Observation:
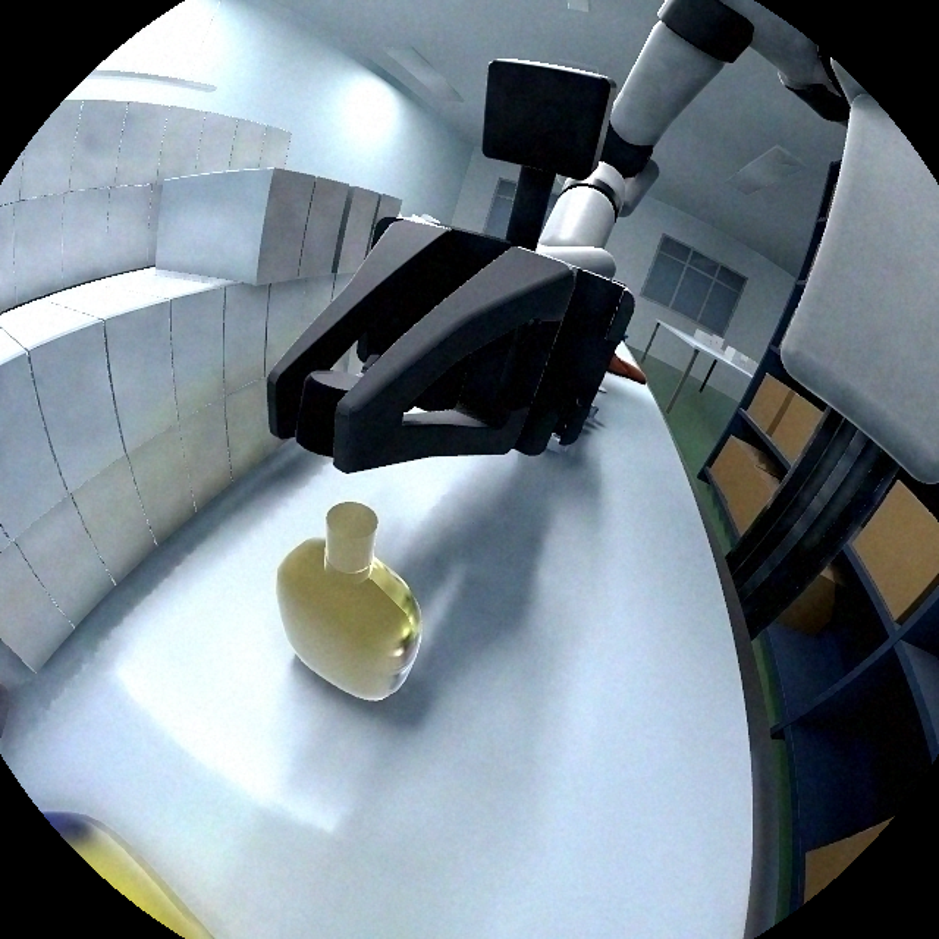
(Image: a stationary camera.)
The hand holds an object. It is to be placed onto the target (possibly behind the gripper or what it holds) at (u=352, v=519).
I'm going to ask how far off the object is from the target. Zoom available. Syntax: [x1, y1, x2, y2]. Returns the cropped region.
[160, 340, 440, 620]
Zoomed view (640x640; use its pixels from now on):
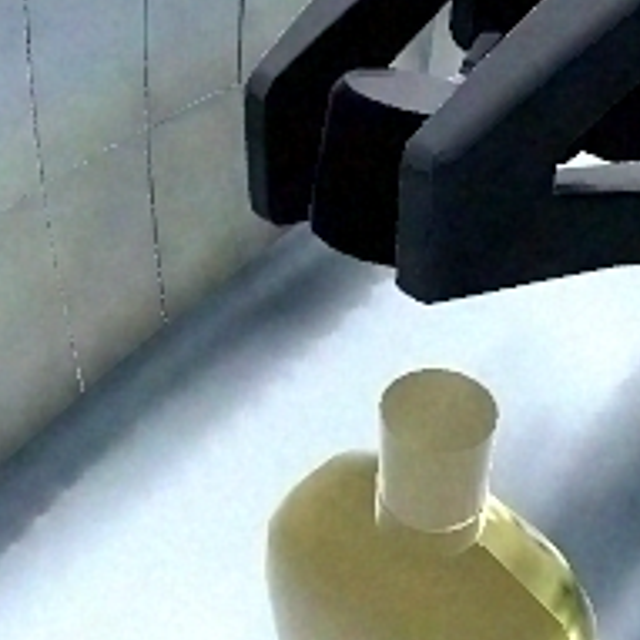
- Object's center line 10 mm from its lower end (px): [407, 133]
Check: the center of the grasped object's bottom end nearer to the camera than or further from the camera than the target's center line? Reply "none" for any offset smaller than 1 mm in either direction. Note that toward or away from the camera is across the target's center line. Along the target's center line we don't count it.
Further
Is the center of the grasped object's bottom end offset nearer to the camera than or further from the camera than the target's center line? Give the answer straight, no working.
Further
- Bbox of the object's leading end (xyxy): [306, 200, 463, 273]
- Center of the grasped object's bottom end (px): [386, 234]
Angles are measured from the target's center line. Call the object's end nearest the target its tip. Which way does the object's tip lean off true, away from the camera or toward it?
Toward
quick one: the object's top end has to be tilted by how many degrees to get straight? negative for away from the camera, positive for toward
+9°
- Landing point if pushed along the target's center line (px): [379, 344]
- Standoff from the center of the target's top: 13.4 mm
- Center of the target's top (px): [439, 408]
